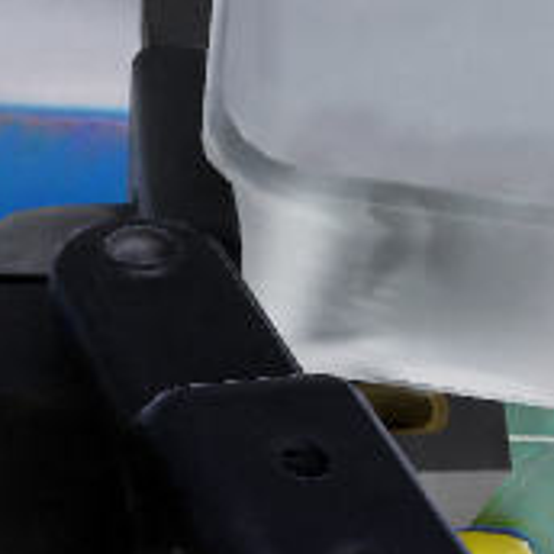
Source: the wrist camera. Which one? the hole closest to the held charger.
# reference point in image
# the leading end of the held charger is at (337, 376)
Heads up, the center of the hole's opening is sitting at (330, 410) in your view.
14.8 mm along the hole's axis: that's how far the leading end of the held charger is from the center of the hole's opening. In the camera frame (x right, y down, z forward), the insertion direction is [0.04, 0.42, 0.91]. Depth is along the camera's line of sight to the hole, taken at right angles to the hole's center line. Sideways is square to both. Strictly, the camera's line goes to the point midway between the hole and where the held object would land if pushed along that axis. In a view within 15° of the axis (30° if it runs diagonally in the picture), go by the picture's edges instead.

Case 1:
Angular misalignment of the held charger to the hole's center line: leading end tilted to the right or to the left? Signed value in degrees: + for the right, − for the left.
-1

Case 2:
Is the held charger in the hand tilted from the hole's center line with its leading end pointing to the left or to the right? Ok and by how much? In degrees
1° left

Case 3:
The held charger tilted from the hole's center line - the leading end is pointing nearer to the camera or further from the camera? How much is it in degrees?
3° nearer

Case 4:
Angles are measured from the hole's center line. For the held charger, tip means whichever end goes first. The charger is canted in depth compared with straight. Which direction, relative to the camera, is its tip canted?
Toward the camera

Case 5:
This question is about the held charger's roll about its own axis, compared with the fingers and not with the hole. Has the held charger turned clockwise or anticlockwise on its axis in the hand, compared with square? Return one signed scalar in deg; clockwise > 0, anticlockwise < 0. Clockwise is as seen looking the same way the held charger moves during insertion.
5

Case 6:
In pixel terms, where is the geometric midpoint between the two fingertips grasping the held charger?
(410, 141)

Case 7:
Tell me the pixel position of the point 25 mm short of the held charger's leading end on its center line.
(372, 297)

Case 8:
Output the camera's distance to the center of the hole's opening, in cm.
23.3 cm

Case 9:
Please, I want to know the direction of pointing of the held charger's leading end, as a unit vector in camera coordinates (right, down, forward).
[0.00, 0.45, 0.89]

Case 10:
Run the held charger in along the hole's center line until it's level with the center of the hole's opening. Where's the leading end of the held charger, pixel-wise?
(324, 410)

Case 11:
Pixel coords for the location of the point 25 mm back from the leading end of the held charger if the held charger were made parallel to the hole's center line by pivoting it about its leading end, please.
(362, 307)
